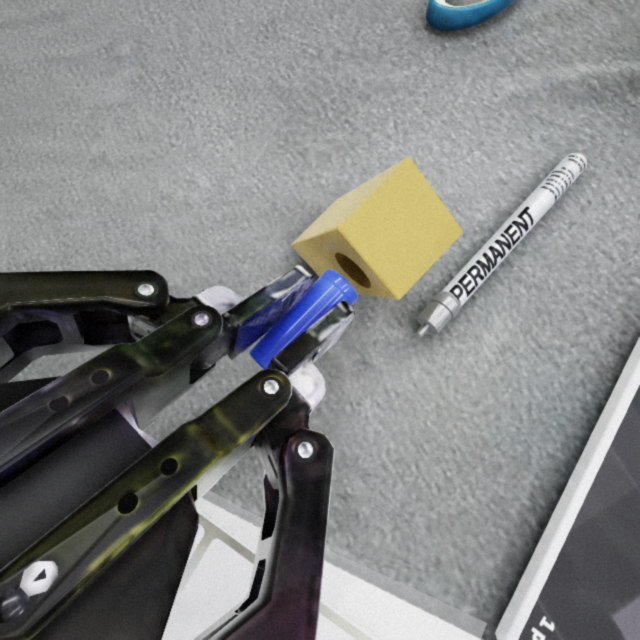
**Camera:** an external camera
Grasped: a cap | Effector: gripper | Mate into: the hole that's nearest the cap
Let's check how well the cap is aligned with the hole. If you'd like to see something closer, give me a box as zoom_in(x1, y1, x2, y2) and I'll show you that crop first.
zoom_in(230, 230, 410, 410)
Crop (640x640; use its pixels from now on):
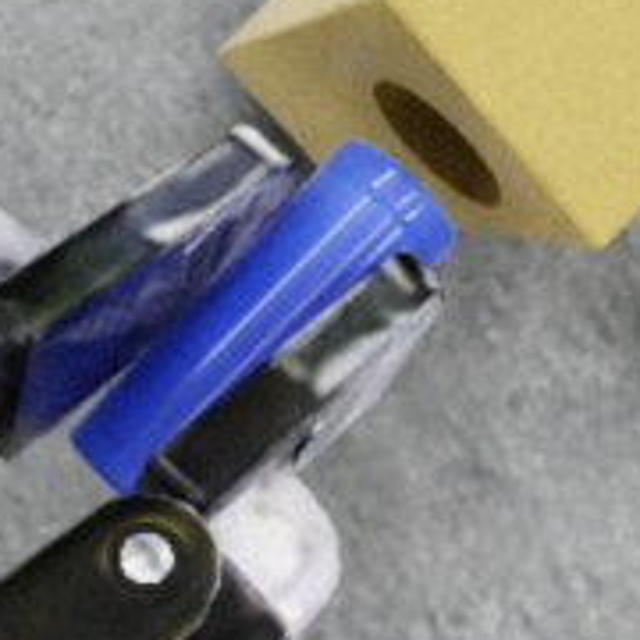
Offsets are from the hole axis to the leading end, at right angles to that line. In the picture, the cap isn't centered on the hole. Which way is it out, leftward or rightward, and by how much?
Rightward, 0.8 mm
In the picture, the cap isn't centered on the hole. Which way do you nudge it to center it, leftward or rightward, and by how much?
Leftward, 0.8 mm
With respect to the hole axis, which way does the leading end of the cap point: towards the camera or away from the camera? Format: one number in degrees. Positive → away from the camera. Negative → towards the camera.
1
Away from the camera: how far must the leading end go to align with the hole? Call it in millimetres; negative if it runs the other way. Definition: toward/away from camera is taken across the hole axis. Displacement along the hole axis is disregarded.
-1.8
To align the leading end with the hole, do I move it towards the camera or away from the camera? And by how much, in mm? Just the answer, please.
1.8 mm towards
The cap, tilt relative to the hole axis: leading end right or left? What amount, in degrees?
0 deg
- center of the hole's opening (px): [436, 145]
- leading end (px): [401, 190]
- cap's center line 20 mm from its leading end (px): [279, 317]
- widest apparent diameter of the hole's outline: 174 px
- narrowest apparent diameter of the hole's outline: 48 px
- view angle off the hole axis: 74 deg
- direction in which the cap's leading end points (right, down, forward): [0.68, -0.72, 0.13]
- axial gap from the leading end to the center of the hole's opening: 6.0 mm
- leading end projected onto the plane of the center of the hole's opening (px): [438, 152]
